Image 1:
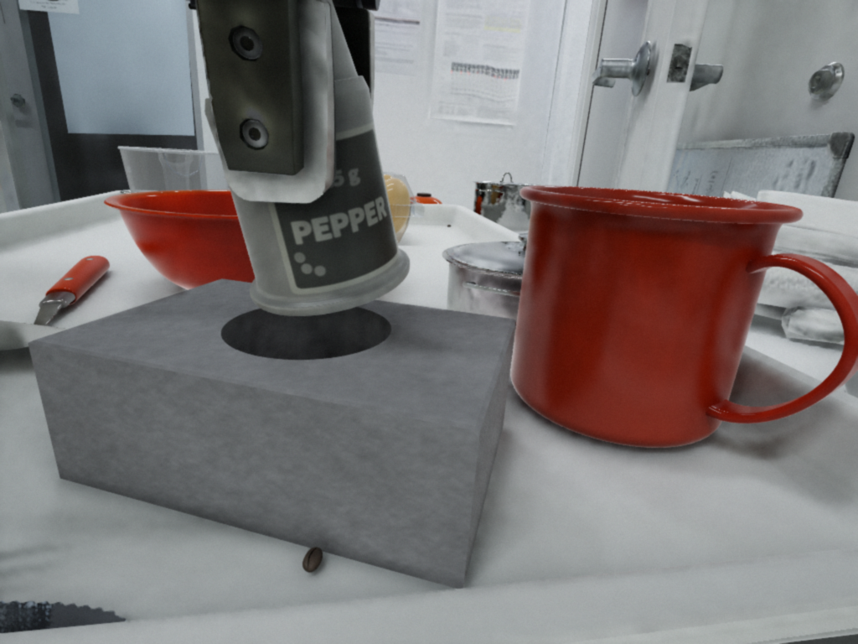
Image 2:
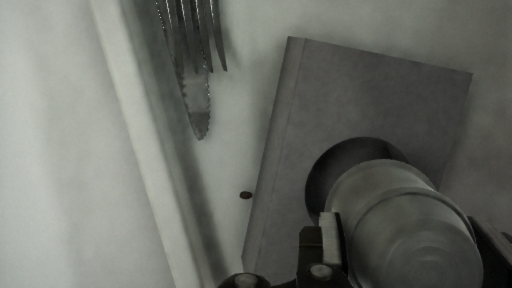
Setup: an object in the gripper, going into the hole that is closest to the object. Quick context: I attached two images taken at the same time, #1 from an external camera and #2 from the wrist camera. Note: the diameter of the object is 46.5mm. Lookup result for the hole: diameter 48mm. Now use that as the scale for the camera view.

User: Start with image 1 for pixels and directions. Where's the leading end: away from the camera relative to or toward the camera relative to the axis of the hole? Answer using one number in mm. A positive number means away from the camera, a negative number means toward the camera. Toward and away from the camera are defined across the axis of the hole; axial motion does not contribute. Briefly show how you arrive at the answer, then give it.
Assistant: Image 1: leading end at x=332, y=279, hole at x=309, y=326
Image 2: leading end at x=381, y=216, hole at x=360, y=191
Let g be the gap along the axis, d the offset away from image 1's camera, and s the offset to the right in image 1
s ≈ 6.9 mm
In image 1 it looks 13.8 mm out along the axis: 0.94 g + 0.34 d - 0.01 s = 13.8
In image 2 it looks -0.3 mm across the axis (right is positive): 0.89 d - 0.45 s = -0.3
Solving: g = 13.6 mm, d = 3.2 mm
Answer: 3.2
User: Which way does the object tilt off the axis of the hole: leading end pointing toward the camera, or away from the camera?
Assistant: Away
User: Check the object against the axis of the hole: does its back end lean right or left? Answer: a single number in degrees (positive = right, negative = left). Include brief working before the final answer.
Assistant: Leading end at x=332, y=279
20 mm back along its center line: x=316, y=212
If it were straight, that would be at x=332, y=209
The difference has a component of 15.6 px left
At about 3.7 px/mm, that's 15.6 / 3.7 = 4.2 mm
Its back end leans asin(4.2 / 20) = 12° that way, so its leading end points right
Answer: -12
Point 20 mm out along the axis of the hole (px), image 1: x=307, y=259
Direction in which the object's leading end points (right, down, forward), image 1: [0.12, 0.86, 0.49]
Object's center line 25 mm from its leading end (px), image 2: x=394, y=231
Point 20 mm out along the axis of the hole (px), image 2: x=376, y=208
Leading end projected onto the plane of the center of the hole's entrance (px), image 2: x=370, y=204
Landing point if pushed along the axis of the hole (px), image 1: x=333, y=322
